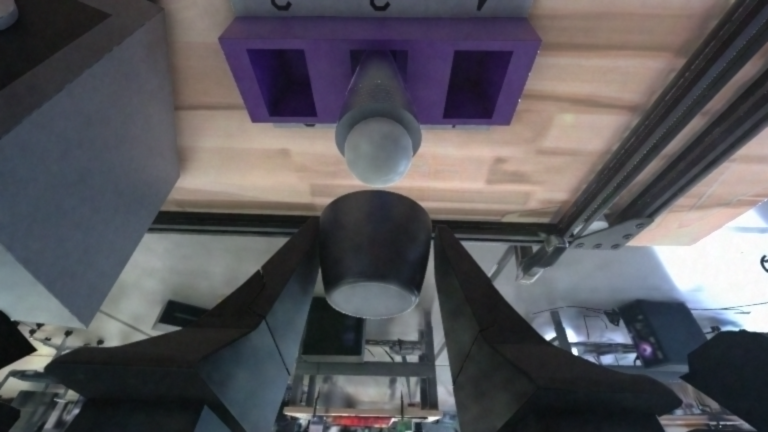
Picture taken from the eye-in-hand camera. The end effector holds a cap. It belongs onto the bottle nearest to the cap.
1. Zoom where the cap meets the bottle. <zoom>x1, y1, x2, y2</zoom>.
<zoom>260, 110, 460, 310</zoom>
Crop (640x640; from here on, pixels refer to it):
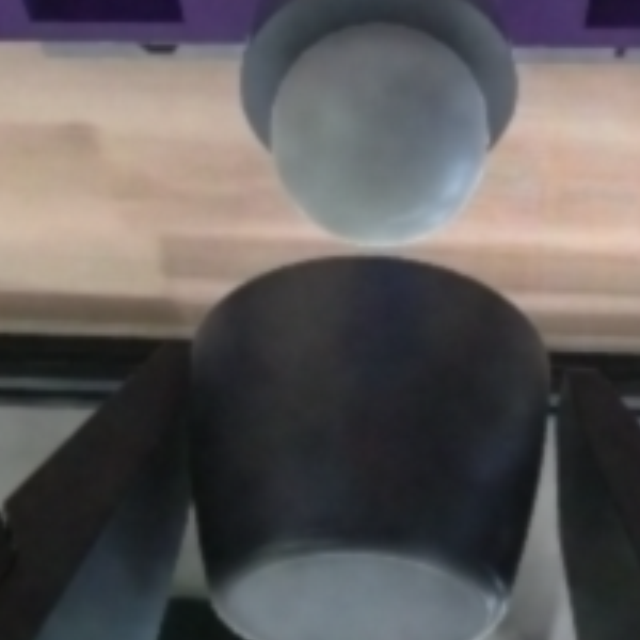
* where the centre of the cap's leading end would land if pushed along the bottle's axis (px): [378, 215]
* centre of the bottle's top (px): [376, 214]
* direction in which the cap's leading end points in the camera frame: [0.03, -0.76, 0.65]
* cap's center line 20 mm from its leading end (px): [361, 520]
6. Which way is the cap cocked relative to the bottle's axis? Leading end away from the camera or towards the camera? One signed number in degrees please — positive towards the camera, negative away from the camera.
-3
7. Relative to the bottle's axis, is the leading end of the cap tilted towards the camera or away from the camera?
away
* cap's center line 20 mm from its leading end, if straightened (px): [363, 524]
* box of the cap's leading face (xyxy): [190, 254, 550, 475]
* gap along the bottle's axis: 29 mm
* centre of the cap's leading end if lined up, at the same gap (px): [368, 379]
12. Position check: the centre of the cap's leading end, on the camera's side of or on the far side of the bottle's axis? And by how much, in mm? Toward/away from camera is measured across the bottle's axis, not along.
0 mm
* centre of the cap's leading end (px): [370, 380]
